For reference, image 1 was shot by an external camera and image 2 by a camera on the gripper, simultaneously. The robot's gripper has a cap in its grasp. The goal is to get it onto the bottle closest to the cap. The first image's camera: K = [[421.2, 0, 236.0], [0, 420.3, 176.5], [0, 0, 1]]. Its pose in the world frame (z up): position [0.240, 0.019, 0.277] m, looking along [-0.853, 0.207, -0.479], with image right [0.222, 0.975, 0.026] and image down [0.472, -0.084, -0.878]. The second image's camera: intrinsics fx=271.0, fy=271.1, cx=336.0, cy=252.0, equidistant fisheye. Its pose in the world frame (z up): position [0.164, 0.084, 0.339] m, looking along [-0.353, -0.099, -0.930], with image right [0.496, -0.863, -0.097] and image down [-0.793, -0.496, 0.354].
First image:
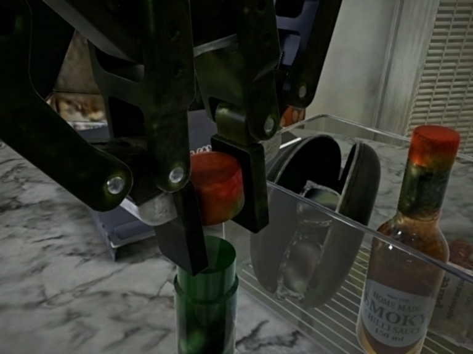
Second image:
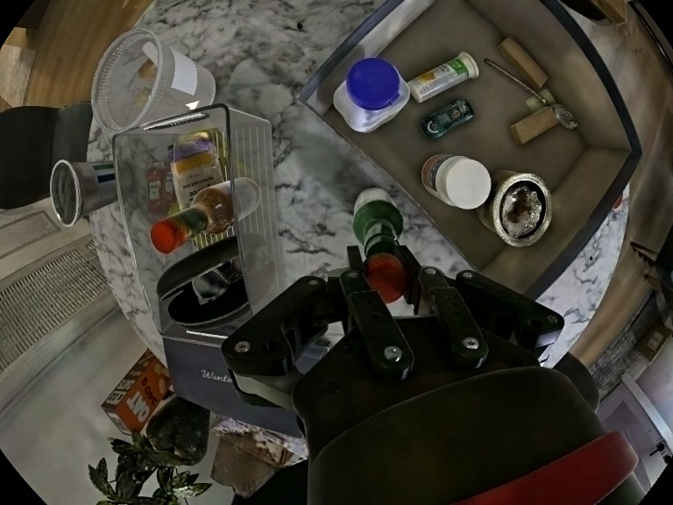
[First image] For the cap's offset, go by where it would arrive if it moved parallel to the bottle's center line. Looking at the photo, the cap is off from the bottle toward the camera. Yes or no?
No
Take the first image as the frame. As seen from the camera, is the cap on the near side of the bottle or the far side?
far
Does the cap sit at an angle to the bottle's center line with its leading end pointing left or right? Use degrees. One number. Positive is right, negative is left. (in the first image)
7.6
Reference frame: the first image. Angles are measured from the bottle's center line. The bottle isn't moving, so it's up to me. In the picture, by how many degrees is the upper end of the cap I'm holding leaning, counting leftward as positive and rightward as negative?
7.6°
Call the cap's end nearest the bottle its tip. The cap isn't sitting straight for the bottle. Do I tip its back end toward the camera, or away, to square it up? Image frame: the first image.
Away
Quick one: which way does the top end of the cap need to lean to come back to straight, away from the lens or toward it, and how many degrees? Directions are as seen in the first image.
Away from the lens, 3.6°
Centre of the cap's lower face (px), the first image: (209, 204)
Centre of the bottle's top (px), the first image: (206, 253)
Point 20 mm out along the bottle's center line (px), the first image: (205, 209)
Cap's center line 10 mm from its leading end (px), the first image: (205, 181)
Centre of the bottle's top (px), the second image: (383, 257)
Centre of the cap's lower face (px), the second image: (380, 272)
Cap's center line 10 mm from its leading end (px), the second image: (384, 280)
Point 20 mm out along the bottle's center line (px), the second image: (385, 270)
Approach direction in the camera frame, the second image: [0.10, -0.35, 0.93]
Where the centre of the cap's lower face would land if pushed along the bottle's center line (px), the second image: (379, 259)
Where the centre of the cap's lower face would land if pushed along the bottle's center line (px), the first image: (209, 248)
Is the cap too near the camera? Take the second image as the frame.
No
